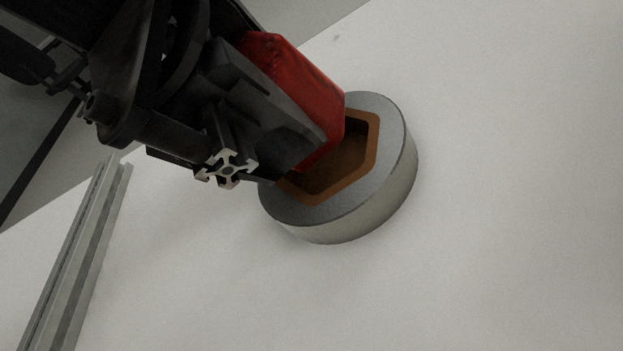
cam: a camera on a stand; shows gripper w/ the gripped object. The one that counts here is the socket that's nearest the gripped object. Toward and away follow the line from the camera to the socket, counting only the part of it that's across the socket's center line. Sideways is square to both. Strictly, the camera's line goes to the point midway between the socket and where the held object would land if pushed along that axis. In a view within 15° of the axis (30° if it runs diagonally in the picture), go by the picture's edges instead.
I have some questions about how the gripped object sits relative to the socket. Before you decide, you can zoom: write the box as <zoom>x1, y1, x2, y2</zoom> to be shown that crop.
<zoom>250, 50, 420, 220</zoom>
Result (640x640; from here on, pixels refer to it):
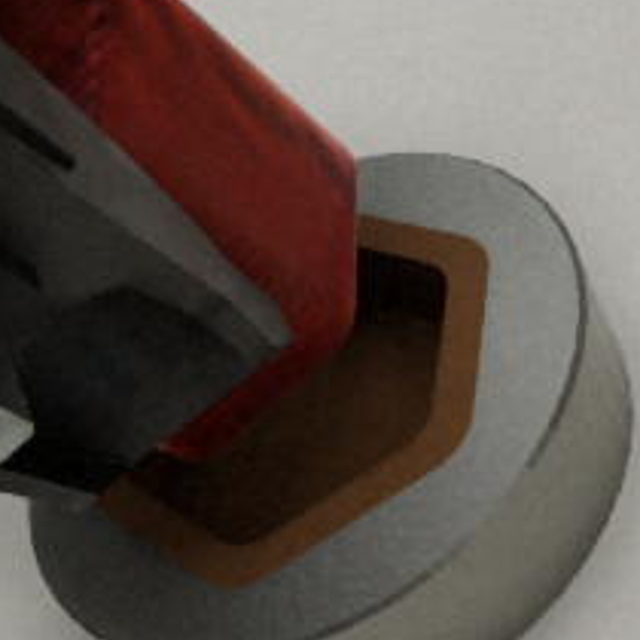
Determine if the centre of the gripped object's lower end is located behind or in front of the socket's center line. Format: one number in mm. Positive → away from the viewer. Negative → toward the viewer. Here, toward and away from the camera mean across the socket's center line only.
9.0
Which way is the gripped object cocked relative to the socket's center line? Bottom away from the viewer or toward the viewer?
away
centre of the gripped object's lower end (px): (217, 286)
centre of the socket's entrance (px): (275, 378)
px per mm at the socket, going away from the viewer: 5.6
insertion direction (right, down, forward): [0.50, 0.55, 0.67]
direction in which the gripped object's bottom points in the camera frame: [0.60, 0.27, 0.75]
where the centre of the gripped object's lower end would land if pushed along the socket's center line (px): (254, 334)
